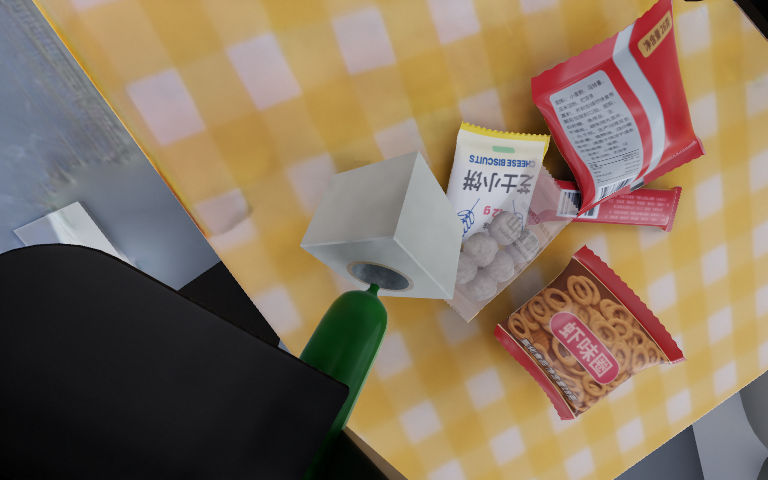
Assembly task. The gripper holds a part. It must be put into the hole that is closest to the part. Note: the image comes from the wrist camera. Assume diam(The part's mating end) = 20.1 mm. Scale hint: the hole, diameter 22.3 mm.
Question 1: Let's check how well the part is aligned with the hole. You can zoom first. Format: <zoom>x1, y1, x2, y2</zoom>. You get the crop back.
<zoom>280, 170, 500, 390</zoom>
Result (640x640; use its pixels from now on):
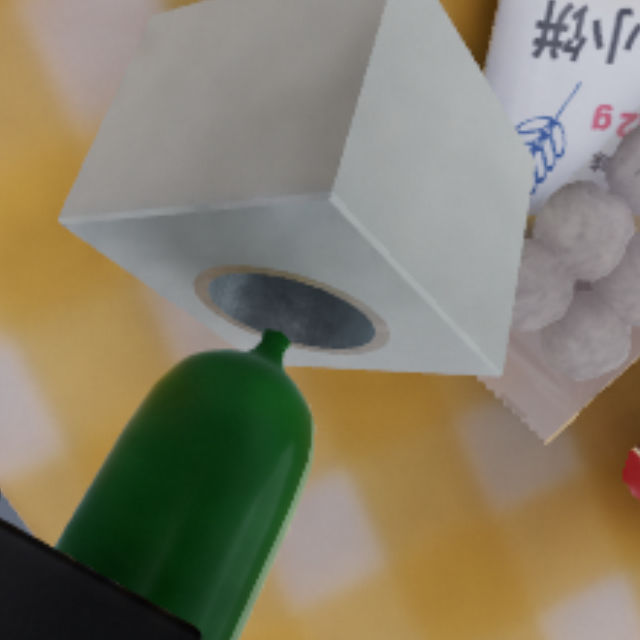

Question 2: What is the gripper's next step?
Swing the part's rear end 10.4° right, pivoting on its leading end. Shift the part 0.38 cm away from the camera. Then slide it straight in.
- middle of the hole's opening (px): (290, 313)
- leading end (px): (281, 331)
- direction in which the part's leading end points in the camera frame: [0.42, -0.78, 0.47]
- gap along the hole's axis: 0.39 cm
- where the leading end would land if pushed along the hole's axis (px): (289, 302)
